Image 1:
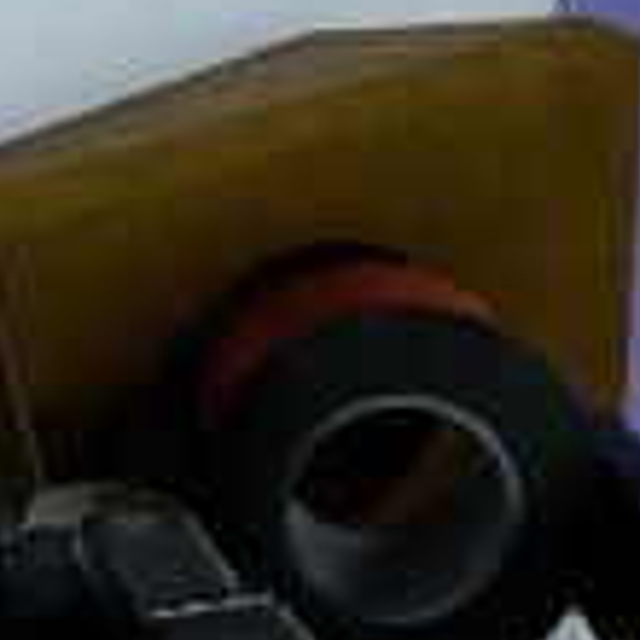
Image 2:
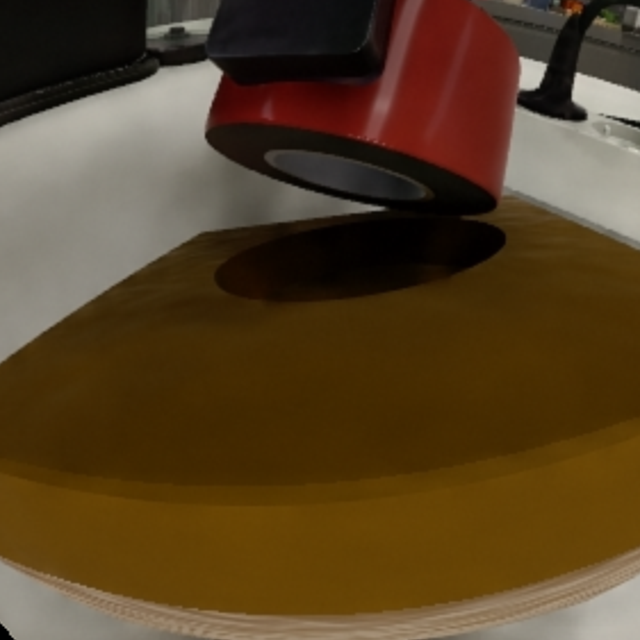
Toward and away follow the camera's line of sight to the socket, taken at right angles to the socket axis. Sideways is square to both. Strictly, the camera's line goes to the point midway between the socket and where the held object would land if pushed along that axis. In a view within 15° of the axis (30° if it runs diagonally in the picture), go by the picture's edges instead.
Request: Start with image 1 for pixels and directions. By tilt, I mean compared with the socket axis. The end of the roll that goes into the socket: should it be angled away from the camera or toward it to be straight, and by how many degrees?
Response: Toward the camera, 25°
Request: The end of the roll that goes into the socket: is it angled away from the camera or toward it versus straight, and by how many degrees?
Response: Away from the camera, 25°
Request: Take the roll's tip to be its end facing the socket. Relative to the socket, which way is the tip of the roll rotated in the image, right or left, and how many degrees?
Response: Right, 6 degrees
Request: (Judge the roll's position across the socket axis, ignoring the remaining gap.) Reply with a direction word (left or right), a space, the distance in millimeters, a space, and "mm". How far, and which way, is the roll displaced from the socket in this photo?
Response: right 3 mm
